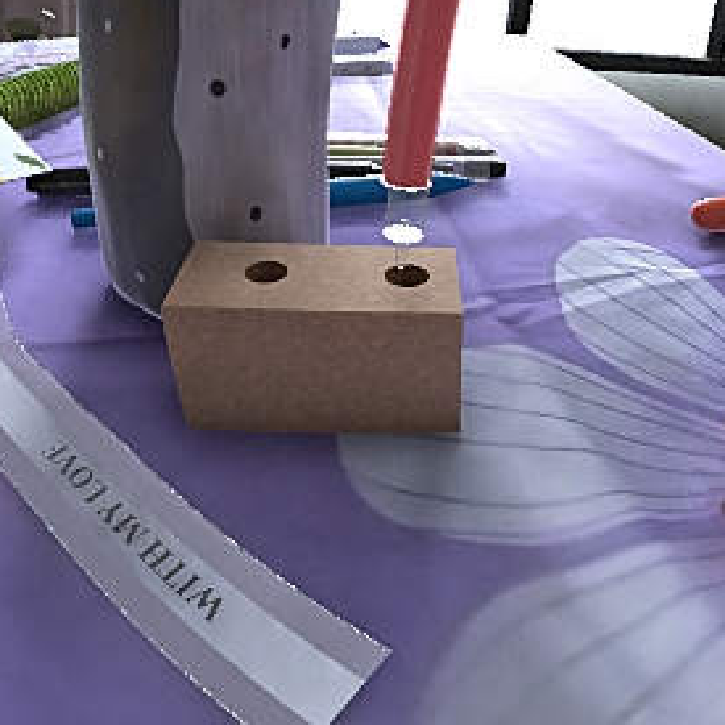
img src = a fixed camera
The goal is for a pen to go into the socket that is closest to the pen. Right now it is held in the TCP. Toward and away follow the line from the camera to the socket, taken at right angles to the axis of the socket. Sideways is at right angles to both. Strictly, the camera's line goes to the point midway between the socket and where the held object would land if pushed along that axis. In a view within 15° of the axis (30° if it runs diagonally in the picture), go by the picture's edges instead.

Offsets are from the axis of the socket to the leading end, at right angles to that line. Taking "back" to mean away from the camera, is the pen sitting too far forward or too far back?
too far back
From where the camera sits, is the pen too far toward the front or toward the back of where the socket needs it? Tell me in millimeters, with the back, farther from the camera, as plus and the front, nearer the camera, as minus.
+3.3 mm
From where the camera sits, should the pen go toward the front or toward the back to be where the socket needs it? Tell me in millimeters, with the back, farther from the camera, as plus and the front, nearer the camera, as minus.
-3.3 mm
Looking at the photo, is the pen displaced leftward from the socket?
Yes
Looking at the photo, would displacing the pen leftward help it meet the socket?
No
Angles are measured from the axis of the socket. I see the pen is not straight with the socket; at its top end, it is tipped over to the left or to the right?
It is tipped to the right.
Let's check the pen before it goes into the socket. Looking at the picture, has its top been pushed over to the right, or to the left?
Right
